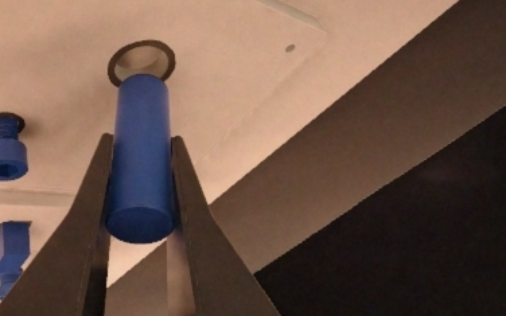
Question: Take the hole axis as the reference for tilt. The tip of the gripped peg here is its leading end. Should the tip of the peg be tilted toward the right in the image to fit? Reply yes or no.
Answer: no
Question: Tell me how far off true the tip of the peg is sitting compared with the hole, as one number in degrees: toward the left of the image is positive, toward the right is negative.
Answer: -10°
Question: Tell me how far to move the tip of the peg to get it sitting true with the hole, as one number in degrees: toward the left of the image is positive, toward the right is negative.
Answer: 10°
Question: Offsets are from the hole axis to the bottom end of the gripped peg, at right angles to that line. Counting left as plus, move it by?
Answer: -1.8 mm
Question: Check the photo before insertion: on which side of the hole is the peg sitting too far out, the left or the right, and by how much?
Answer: The left, 1.8 mm
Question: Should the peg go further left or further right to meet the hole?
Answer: right
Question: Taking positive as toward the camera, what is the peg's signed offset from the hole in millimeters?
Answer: -5.4 mm
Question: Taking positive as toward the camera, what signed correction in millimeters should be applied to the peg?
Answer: +5.4 mm
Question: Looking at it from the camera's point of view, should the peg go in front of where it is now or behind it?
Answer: front
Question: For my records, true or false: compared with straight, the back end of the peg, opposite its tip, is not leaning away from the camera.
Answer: True
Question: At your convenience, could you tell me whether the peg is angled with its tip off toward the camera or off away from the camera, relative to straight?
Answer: Away
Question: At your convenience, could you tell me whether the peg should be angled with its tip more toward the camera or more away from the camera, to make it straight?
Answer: Toward
